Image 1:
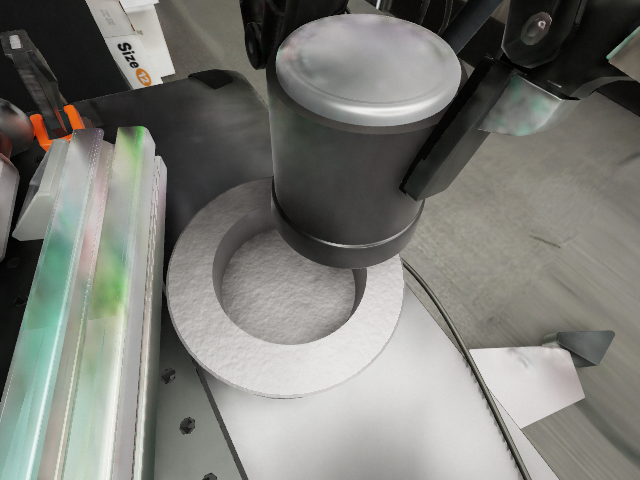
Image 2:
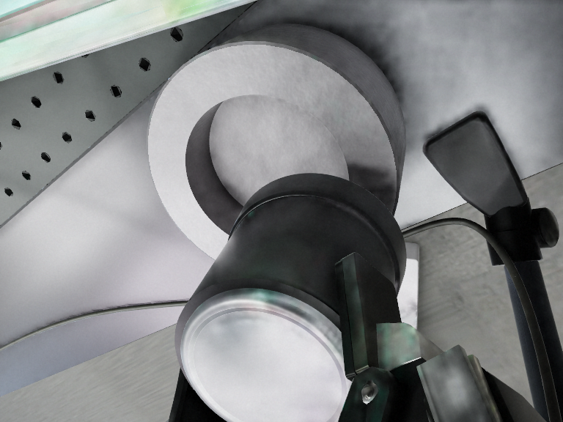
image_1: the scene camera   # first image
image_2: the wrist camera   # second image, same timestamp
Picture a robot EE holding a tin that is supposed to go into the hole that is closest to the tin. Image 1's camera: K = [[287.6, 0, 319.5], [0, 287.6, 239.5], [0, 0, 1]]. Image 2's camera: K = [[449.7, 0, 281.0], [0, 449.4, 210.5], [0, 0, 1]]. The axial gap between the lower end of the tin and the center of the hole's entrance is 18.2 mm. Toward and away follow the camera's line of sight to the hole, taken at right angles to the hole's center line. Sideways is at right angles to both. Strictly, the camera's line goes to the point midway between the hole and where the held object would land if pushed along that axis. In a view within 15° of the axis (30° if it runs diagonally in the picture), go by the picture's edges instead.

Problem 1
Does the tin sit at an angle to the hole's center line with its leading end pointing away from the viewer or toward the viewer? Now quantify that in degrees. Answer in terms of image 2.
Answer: away, 6 degrees
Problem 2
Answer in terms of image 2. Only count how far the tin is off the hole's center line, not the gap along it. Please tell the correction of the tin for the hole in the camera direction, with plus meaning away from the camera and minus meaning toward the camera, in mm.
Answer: -9 mm
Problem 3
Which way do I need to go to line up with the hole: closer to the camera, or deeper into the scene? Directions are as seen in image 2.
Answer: Closer to the camera.
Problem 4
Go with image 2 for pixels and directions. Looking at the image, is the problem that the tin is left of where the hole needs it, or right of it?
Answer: It's right of it.
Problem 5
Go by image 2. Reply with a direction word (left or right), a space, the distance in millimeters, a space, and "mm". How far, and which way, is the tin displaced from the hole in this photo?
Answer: right 36 mm
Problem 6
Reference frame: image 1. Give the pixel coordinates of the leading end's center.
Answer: (344, 203)
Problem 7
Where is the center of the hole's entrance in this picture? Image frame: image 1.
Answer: (292, 264)
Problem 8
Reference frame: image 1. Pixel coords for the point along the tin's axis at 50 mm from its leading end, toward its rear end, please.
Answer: (357, 117)
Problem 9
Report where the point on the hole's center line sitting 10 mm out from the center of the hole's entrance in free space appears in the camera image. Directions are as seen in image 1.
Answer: (292, 256)
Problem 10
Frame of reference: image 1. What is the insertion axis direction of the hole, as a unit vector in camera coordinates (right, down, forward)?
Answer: [-0.12, 0.49, 0.86]
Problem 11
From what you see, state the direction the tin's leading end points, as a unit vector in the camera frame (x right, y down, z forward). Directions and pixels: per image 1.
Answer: [-0.02, 0.51, 0.86]
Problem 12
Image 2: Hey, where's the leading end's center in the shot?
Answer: (316, 254)
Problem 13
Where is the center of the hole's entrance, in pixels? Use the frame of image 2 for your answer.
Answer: (263, 179)
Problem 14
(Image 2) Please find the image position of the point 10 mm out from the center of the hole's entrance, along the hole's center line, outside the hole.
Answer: (256, 189)
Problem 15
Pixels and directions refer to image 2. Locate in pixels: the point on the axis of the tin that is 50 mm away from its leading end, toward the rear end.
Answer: (286, 327)
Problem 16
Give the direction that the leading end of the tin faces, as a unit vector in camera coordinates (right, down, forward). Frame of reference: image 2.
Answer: [0.27, -0.41, 0.87]
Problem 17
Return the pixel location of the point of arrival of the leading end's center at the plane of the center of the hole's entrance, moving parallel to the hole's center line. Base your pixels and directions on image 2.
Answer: (325, 232)
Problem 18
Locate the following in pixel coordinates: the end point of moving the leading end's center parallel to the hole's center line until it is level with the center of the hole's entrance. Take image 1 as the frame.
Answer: (338, 222)
